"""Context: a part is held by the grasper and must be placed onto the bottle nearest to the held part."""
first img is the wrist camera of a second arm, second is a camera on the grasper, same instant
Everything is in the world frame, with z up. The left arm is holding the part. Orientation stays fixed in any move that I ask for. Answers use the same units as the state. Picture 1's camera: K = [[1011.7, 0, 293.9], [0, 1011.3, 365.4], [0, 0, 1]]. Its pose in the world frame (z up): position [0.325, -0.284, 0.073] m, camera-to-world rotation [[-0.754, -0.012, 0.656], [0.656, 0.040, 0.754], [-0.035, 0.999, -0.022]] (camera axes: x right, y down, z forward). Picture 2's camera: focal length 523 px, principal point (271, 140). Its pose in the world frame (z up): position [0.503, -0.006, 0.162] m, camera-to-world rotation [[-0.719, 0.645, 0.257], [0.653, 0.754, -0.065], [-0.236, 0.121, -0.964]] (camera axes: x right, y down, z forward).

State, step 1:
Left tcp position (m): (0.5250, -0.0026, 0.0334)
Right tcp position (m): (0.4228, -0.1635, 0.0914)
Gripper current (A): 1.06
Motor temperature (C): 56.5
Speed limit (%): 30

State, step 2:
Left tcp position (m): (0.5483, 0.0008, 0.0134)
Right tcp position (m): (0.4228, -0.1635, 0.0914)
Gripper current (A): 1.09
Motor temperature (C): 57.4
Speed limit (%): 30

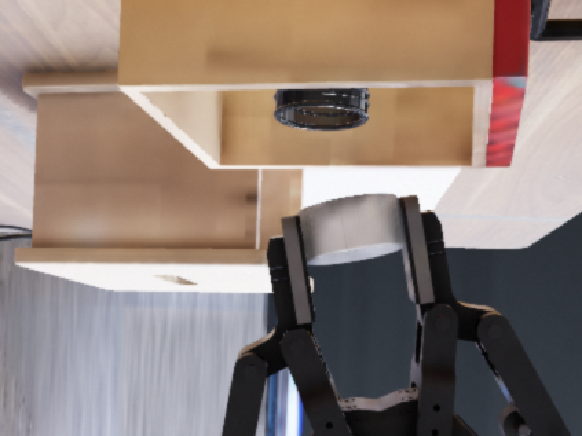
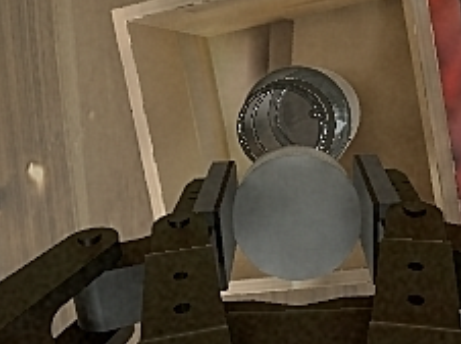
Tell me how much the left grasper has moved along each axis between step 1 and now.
(0.0233, 0.0034, -0.0200)
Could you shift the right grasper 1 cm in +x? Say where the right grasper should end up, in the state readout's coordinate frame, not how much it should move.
(0.4328, -0.1635, 0.0914)
